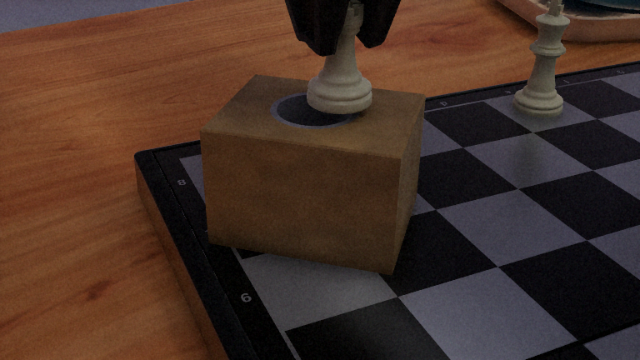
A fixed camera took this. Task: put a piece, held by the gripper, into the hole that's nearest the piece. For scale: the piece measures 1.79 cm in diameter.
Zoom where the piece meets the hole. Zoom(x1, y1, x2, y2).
zoom(210, 0, 450, 240)
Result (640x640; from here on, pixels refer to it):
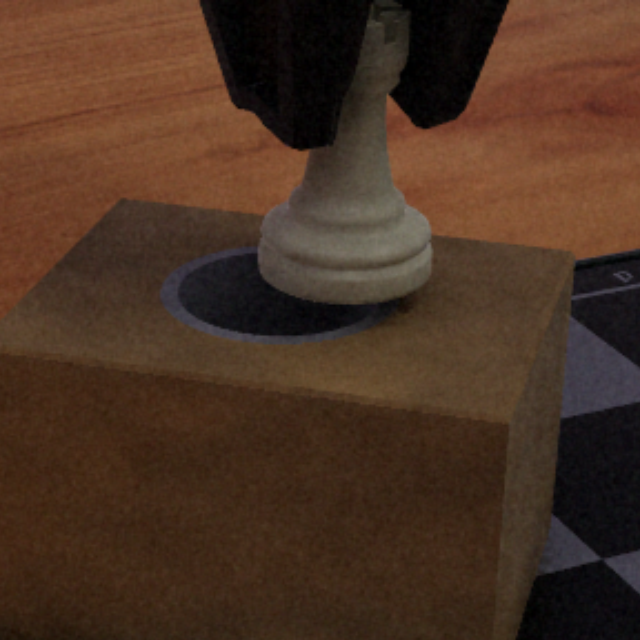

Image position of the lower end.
(344, 270)

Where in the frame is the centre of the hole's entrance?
(280, 291)

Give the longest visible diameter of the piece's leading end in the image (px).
173 px

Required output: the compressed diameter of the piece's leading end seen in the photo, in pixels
68 px

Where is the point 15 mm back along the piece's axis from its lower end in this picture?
(349, 131)

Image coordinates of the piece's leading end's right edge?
(431, 272)

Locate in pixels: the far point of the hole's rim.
(282, 251)

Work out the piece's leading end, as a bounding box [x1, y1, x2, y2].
[258, 237, 431, 306]

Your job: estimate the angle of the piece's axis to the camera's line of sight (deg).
67°

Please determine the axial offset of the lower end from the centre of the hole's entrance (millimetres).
2.5 mm

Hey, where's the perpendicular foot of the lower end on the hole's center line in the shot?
(280, 269)

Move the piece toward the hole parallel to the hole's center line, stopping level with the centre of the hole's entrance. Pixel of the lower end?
(344, 292)
